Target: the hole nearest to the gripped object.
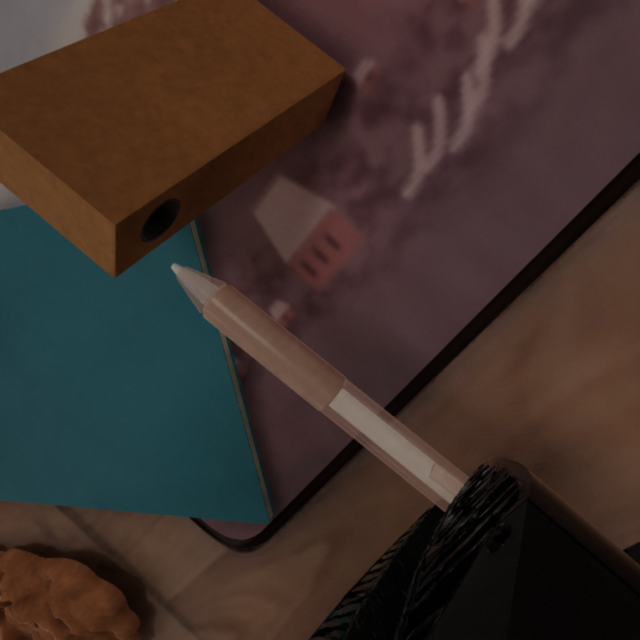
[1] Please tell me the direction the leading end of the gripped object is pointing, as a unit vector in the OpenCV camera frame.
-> [-0.78, -0.62, 0.07]
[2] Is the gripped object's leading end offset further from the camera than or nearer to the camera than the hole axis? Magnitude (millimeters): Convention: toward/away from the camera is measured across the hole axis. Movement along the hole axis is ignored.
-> Further, 7.1 mm
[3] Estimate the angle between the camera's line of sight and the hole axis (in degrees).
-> 67°
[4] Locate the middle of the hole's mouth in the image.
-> (160, 220)
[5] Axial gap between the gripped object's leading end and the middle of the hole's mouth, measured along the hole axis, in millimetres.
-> 6.7 mm
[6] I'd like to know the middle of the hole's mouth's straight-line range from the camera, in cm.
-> 13.8 cm
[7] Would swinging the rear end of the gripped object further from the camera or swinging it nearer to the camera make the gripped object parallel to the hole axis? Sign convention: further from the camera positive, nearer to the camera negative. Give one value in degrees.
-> -1
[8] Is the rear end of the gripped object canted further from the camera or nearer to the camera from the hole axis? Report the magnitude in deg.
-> Further, 1°
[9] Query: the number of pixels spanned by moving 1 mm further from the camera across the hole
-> 1.8
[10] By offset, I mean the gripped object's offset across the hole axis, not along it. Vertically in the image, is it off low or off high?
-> Low
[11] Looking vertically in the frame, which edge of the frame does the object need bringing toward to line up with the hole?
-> The top edge
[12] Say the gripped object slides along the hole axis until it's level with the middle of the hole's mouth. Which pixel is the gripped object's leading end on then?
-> (152, 248)
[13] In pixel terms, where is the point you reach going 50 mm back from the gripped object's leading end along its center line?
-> (330, 392)
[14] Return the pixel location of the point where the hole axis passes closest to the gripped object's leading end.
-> (182, 238)
